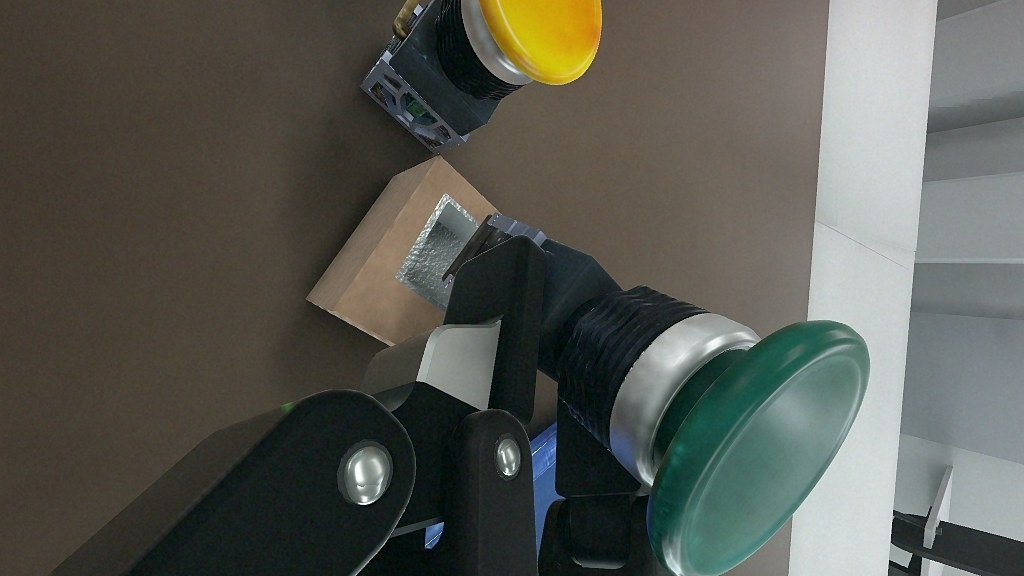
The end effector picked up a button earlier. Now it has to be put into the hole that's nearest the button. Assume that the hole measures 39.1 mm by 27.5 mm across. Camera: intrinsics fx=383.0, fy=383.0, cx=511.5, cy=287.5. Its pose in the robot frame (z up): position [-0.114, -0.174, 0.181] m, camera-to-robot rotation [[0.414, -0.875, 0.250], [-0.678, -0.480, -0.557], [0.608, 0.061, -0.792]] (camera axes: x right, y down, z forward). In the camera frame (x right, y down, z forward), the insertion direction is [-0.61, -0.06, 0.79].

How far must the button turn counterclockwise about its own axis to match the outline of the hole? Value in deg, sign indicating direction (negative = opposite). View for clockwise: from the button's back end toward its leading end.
-1

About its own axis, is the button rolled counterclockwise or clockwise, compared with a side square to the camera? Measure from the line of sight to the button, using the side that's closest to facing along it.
Clockwise

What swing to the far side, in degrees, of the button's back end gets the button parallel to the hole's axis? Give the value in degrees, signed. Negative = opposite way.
7

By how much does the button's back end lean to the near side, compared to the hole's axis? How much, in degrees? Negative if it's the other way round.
7

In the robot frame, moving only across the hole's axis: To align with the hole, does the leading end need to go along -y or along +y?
+y

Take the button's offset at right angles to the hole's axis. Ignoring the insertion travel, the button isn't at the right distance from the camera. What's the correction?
Bring it closer to the camera.

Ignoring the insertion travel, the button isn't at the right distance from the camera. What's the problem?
It's too far from the camera.

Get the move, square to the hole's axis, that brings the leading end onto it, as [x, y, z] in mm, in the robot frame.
[0.2, 2.1, 0.0]

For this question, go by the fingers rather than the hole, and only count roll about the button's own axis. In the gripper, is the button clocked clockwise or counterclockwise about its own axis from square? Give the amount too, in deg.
0°

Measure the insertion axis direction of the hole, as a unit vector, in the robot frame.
[0.00, 0.00, -1.00]

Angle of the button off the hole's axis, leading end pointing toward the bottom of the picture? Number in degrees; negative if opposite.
-16

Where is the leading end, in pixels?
(505, 279)

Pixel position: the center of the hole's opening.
(471, 273)

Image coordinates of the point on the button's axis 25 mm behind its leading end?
(551, 312)

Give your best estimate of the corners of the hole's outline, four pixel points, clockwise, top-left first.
(448, 201), (527, 272), (492, 338), (400, 275)

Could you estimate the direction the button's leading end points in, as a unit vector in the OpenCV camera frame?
[-0.46, -0.34, 0.82]

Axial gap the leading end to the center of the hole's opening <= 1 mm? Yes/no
No

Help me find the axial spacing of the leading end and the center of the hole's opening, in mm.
16.3

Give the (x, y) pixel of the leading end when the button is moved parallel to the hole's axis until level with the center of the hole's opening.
(475, 277)

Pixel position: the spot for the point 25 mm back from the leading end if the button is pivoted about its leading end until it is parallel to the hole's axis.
(566, 283)
